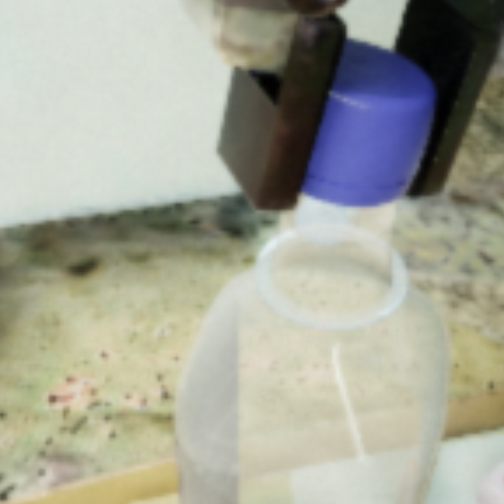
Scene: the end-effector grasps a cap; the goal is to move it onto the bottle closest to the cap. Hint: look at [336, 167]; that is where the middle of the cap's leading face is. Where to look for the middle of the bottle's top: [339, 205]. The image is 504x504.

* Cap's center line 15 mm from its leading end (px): [354, 99]
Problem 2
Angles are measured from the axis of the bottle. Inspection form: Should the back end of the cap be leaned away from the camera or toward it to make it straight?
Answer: The back end should be leaned 6° toward the camera.
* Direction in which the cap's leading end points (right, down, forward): [-0.30, 0.81, 0.51]
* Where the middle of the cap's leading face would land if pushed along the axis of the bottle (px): [333, 201]
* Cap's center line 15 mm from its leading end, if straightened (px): [343, 100]
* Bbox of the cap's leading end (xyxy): [261, 129, 408, 209]
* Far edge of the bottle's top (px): [342, 172]
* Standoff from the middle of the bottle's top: 8.4 mm
